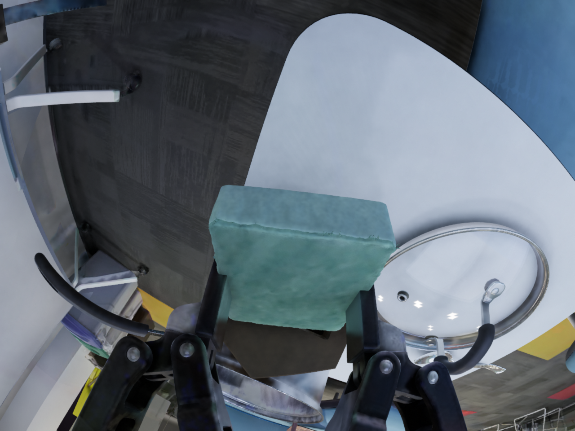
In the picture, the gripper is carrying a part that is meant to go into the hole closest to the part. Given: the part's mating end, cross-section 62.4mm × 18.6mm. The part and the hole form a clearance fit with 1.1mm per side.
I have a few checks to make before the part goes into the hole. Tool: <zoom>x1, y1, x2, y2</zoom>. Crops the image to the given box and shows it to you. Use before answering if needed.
<zoom>110, 111, 430, 431</zoom>
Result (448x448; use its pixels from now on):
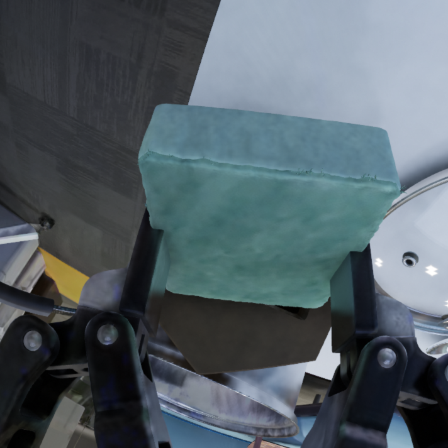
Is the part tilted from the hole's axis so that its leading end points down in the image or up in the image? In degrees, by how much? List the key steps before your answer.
Leading end at (245, 284)
50 mm back along its center line: (259, 217)
If it were straight, that would be at (257, 300)
The difference has a component of 82.5 px up in the image
At about 3.53 px/mm, that's 82.5 / 3.53 = 23.4 mm
Its tail end leans asin(23.4 / 50) = 28° that way, so its leading end points down in the image
So: down, 28 degrees
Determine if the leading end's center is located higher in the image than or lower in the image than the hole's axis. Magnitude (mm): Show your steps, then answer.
Leading end at (245, 284), hole at (247, 271)
Gap along the axis ≈ 10.9 mm
Pushed straight in, it lands at (243, 281)
Its miss has a component of 10.1 px down in the image
Scale that way ≈ 2.29 px/mm
Offset = 10.1 / 2.29 = 4.4 mm
So: lower, 4.4 mm
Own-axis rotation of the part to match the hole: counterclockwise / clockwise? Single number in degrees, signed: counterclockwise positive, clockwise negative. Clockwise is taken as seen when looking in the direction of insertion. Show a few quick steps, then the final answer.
Across its leading end, its midline runs from (175, 275) to (315, 289)
Matched to the hole, that would run from (181, 257) to (312, 309)
So it's rolled about 18° counterclockwise
So: -18
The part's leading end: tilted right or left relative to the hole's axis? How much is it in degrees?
left, 1 degree
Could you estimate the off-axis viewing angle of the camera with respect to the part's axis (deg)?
23 degrees
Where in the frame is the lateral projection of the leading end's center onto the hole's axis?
(249, 273)
